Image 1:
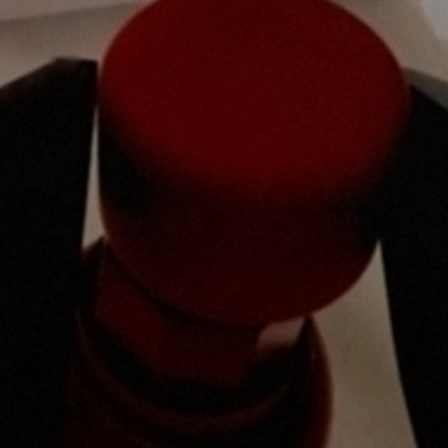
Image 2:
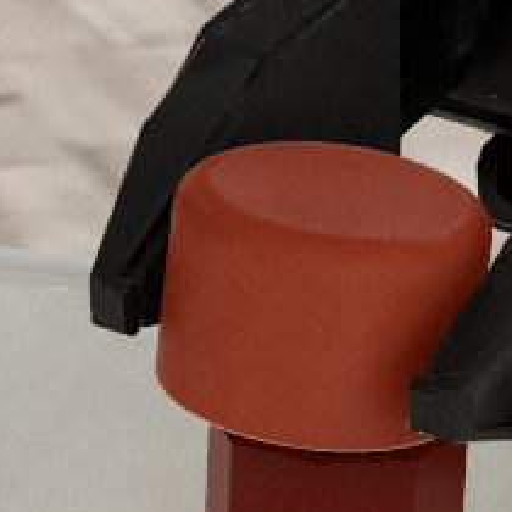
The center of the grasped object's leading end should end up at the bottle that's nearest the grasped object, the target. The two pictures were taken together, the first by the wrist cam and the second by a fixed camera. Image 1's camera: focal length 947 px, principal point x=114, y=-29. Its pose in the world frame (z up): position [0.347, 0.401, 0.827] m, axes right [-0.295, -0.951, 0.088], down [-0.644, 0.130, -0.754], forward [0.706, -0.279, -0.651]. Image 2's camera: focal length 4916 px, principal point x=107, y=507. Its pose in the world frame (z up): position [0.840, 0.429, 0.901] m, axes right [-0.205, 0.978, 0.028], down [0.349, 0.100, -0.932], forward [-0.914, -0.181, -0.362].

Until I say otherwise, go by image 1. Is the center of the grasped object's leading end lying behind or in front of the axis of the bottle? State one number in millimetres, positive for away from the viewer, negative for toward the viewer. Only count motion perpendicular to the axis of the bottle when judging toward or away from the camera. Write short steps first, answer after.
Image 1: bottom at x=237, y=198, bottle at x=214, y=226
Image 2: bottom at x=311, y=387, bottle at x=336, y=420
Let g be the gap along the axis, d the offset away from image 1's camera, and s the offset to the right in image 1
s ≈ 1.6 mm
In image 1 it looks 3.5 mm out along the axis: 0.59 g + 0.81 d - 0.01 s = 3.5
In image 2 it looks 3.1 mm out along the axis: 0.94 g - 0.25 d + 0.24 s = 3.1
Solving: g = 3.4 mm, d = 1.9 mm
Answer: 1.9

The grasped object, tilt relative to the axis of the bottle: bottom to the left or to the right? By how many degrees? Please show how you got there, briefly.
Bottom at x=237, y=198
20 mm back along its center line: x=254, y=71
If it were straight, that would be at x=273, y=74
The difference has a component of 18.7 px to the left
At about 10.59 px/mm, that's 18.7 / 10.59 = 1.8 mm
Its rear end leans asin(1.8 / 20) = 5° that way, so its bottom points to the right
Answer: 5° right

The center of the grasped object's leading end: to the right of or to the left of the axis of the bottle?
right

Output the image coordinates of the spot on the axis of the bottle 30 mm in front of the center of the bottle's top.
x=266, y=33

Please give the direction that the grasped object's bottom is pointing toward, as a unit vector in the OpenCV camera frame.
[0.00, 0.77, 0.64]

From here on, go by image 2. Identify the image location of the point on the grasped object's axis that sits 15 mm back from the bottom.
x=329, y=242

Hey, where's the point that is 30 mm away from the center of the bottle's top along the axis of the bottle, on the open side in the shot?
x=350, y=121

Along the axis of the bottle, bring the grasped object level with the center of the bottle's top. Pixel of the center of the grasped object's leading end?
x=310, y=420

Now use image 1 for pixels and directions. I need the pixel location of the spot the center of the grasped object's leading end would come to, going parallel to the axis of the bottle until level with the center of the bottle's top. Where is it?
x=232, y=216
